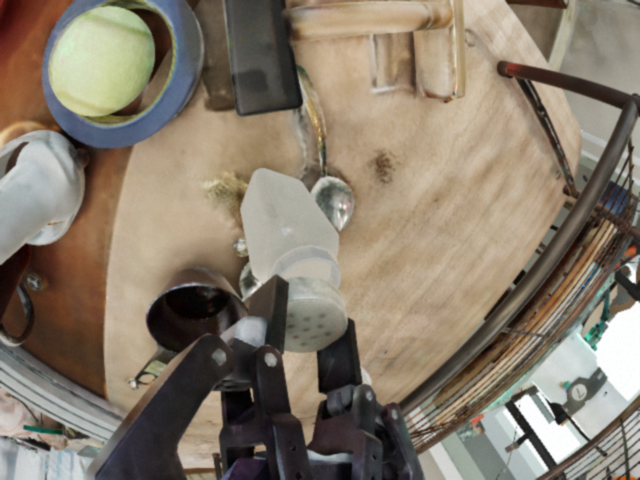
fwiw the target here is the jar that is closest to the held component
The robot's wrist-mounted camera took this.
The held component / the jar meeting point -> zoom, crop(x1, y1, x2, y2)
crop(240, 220, 370, 350)
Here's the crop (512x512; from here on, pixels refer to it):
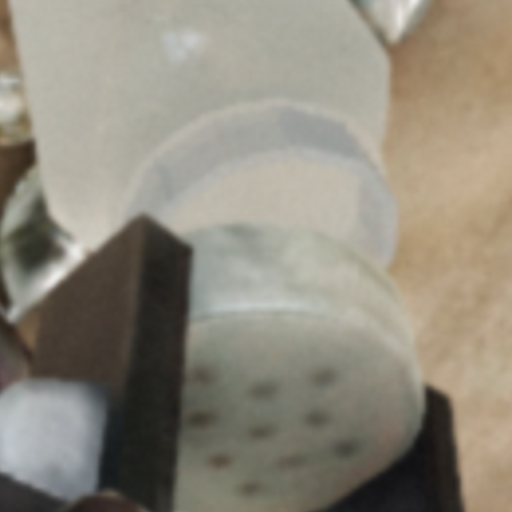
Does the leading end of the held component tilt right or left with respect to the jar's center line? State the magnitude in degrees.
right, 12 deg
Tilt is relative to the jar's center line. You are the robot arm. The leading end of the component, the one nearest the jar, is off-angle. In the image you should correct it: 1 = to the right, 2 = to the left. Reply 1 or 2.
2
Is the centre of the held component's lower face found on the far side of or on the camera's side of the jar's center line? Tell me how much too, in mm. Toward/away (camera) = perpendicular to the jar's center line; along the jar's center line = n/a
far side, 6.2 mm
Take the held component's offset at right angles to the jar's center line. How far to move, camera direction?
6.2 mm toward the camera.
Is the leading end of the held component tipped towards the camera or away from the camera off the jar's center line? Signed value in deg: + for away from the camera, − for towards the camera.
4
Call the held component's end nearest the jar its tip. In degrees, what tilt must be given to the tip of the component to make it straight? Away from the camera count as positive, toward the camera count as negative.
-4°
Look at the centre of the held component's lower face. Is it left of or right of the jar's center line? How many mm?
left, 6.5 mm
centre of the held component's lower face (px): [248, 336]
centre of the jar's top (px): [271, 258]
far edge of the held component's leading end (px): [288, 431]
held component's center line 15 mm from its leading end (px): [255, 426]
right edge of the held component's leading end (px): [403, 297]
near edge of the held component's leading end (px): [200, 220]
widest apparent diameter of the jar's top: 273 px
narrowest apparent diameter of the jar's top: 193 px
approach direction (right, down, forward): [-0.31, -0.53, 0.79]
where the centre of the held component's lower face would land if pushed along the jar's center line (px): [237, 307]
